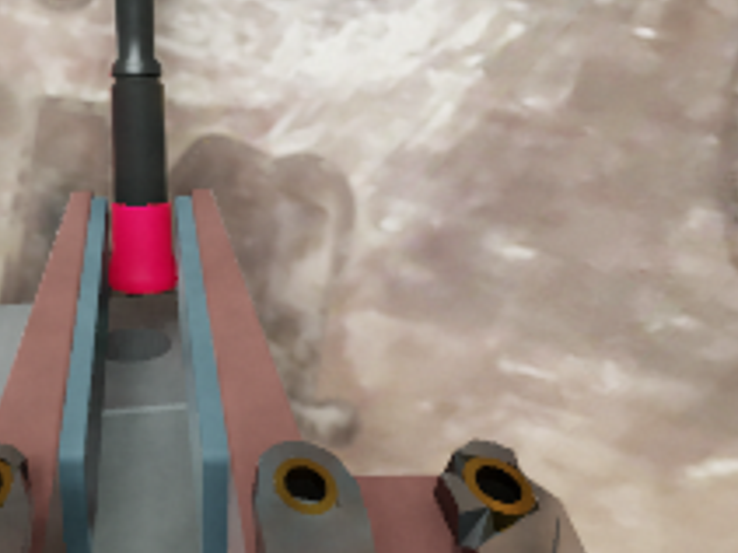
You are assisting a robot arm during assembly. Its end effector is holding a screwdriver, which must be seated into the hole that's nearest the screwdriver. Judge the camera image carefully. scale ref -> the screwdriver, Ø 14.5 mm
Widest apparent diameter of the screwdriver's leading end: 74 px
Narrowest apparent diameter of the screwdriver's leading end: 21 px
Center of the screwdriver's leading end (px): (143, 283)
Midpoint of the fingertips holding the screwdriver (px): (142, 243)
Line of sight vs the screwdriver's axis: 74.8°
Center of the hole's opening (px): (132, 344)

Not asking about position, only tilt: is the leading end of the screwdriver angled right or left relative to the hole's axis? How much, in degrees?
Left, 0.5°
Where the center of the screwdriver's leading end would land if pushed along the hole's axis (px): (146, 343)
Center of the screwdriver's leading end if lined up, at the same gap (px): (129, 284)

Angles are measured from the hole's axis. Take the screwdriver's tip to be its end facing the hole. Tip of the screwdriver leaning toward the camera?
Yes
